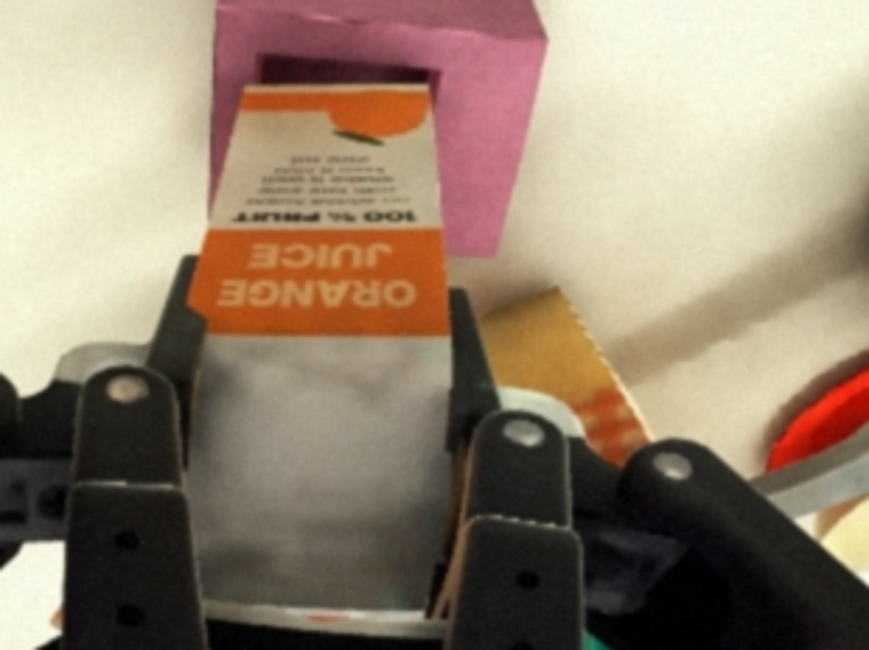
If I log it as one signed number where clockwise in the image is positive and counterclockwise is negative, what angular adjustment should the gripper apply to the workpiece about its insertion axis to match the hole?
7°
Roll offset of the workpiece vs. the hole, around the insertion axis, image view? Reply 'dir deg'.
ccw 7
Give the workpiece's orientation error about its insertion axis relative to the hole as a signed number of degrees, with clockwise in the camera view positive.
-7°
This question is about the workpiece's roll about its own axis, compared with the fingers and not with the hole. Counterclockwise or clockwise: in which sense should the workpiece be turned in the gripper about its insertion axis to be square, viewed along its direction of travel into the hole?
Clockwise
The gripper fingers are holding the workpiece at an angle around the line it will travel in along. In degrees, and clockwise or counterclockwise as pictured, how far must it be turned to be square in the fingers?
9 degrees, clockwise
